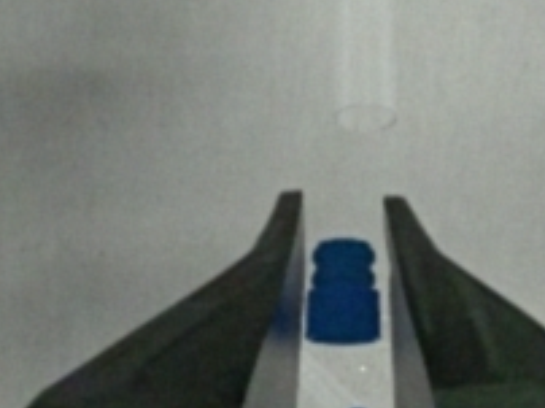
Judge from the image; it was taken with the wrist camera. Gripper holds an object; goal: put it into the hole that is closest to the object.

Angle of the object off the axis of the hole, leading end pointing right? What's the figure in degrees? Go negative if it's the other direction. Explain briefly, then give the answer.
Leading end at (343, 245)
10 mm back along its center line: (343, 301)
If it were straight, that would be at (342, 300)
The difference has a component of 0.4 px right
At about 5.9 px/mm, that's 0.4 / 5.9 = 0.1 mm
Its back end leans asin(0.1 / 10) = 1° that way, so its leading end points left
Answer: -1

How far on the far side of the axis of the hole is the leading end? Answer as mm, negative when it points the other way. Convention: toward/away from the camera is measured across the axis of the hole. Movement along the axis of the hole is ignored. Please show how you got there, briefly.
Leading end at (343, 245), hole at (365, 119)
Gap along the axis ≈ 26.4 mm
Pushed straight in, it lands at (345, 108)
Its miss has a component of 10.3 px toward the camera
Scale that way ≈ 2.27 px/mm
Offset = 10.3 / 2.27 = 4.5 mm
Answer: -4.5
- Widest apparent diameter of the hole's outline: 59 px
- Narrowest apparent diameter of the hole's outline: 25 px
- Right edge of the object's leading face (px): (375, 245)
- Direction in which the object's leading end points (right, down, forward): [0.03, -0.86, 0.51]
